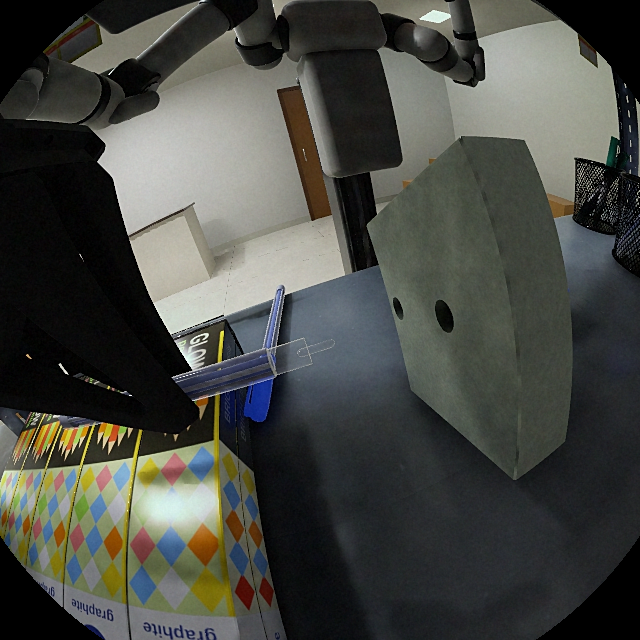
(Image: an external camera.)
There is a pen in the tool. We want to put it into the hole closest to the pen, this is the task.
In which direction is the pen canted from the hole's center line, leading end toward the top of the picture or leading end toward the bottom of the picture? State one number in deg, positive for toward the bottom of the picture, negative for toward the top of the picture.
0

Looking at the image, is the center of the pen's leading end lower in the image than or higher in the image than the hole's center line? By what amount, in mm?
higher, 3 mm

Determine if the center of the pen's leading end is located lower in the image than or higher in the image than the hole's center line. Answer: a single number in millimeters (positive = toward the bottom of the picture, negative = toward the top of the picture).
-3

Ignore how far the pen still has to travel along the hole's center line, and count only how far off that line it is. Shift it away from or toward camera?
Toward

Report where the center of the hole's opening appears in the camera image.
[444, 316]

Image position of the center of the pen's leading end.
[334, 342]

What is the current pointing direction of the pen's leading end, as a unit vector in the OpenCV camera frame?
[0.95, -0.31, 0.06]

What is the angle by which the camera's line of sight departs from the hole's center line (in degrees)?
62°

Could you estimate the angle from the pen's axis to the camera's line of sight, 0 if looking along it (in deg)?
85°

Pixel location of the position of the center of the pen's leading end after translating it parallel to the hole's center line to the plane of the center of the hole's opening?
[439, 306]

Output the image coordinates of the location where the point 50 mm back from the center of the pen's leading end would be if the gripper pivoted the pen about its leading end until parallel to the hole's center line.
[176, 389]

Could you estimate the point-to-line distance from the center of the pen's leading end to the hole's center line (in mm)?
3 mm
